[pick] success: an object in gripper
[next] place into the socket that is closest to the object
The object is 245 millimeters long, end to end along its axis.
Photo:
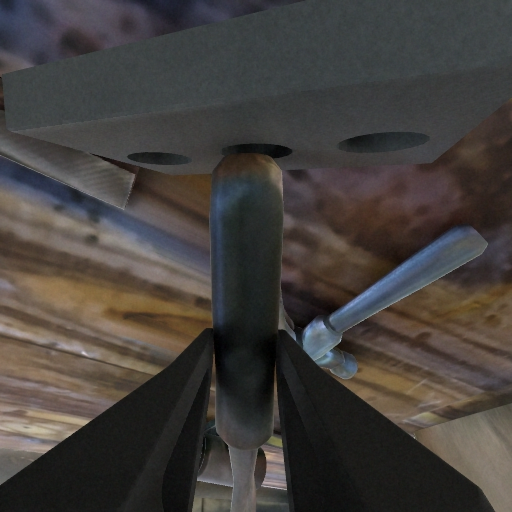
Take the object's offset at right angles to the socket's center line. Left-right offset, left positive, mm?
3.3 mm
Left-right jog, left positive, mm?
-3.3 mm
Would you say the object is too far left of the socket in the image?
Yes
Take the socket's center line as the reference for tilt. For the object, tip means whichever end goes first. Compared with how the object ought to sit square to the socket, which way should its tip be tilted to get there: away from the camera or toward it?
Toward it
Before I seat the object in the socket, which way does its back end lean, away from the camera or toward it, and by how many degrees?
Toward the camera, by 2 degrees.
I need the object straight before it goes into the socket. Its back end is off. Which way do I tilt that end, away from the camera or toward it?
Away from the camera.
